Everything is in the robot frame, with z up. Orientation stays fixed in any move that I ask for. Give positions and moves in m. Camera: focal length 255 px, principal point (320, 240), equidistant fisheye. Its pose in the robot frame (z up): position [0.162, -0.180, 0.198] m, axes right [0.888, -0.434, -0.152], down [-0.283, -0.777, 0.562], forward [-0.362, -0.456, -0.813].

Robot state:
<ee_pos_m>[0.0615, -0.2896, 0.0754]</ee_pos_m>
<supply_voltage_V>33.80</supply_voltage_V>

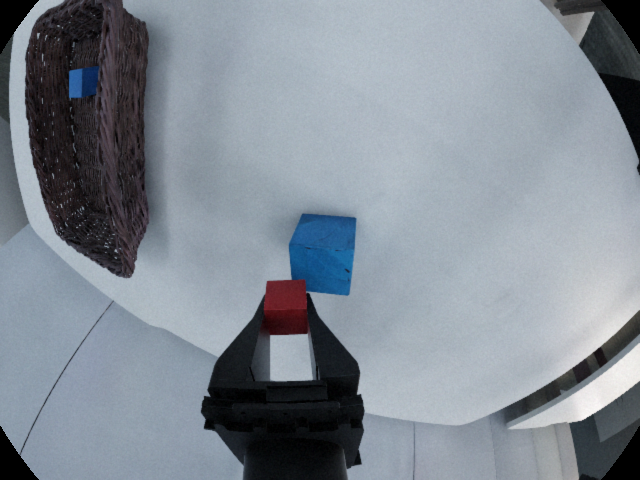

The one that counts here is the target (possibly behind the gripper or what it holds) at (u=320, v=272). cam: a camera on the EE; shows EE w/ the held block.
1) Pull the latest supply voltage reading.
33.80 V
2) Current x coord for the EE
0.0615 m
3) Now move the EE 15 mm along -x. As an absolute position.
[0.0465, -0.2896, 0.0754]
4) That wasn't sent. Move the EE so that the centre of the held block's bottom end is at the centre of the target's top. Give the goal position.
[0.0856, -0.2922, 0.0559]
